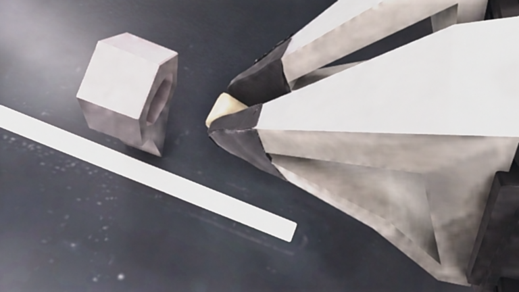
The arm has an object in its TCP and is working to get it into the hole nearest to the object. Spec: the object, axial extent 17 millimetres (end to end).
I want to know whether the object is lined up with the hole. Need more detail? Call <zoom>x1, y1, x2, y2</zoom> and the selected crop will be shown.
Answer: <zoom>140, 10, 280, 150</zoom>
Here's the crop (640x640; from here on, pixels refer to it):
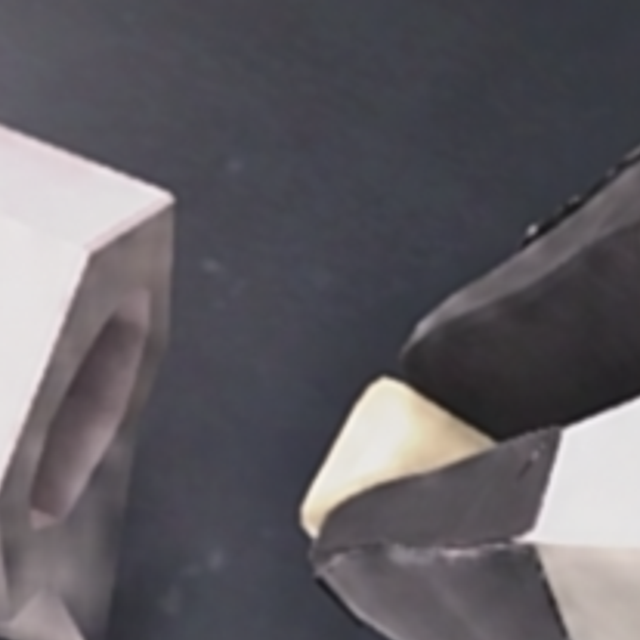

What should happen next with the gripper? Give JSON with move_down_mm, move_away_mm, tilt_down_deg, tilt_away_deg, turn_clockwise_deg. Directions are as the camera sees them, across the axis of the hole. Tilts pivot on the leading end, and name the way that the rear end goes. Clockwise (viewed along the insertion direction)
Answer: {"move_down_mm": 4.0, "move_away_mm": -11.4, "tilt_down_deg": -10, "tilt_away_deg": -9, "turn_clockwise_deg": 0}
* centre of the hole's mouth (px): (93, 409)
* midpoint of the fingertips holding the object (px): (380, 462)
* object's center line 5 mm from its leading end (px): (389, 478)
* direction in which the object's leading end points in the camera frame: [-0.83, -0.49, -0.25]
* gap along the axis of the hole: 16 mm
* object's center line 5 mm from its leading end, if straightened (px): (394, 468)
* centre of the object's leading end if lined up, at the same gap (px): (304, 490)
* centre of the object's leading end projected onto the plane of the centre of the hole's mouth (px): (146, 373)
